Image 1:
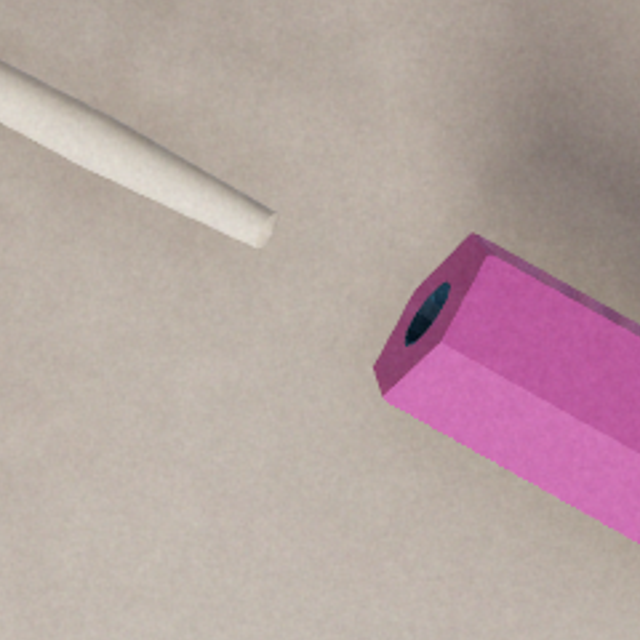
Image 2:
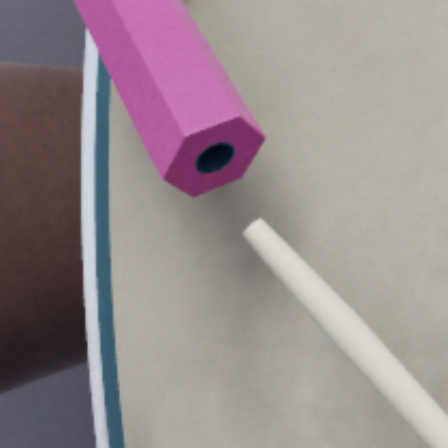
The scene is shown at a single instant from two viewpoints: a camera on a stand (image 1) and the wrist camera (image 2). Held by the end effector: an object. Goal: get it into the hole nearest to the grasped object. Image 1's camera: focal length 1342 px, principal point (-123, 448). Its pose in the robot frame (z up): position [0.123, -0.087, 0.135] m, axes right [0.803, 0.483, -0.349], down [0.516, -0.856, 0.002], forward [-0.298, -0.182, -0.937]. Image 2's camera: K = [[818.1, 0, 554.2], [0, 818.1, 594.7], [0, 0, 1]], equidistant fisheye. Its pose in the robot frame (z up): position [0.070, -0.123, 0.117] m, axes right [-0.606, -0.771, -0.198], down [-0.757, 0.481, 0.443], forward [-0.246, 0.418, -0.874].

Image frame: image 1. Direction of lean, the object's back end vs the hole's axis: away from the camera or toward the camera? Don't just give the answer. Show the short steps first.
If it were straight, the object would be seen about 82° from end-on
It's seen about 108° from end-on
Its back end leans 108 - 82 = 26° away from the camera, so its leading end points toward the camera
Final answer: away
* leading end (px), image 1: (271, 233)
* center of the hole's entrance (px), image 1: (426, 314)
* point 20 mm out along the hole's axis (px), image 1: (212, 194)
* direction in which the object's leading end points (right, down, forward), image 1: [0.72, 0.52, -0.45]
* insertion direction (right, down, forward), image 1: [0.87, 0.50, -0.03]
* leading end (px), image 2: (250, 224)
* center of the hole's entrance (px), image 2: (215, 158)
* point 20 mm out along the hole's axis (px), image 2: (272, 258)
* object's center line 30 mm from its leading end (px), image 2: (398, 387)
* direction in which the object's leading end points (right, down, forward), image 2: [-0.62, -0.68, -0.40]
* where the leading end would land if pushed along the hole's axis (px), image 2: (209, 153)
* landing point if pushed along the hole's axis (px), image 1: (428, 321)

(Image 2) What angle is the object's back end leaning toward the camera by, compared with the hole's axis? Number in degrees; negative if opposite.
-23

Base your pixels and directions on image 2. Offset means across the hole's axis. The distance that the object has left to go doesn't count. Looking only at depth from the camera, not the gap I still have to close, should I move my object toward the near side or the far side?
Toward the far side.

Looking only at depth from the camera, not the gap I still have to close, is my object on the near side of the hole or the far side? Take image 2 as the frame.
It's on the near side.
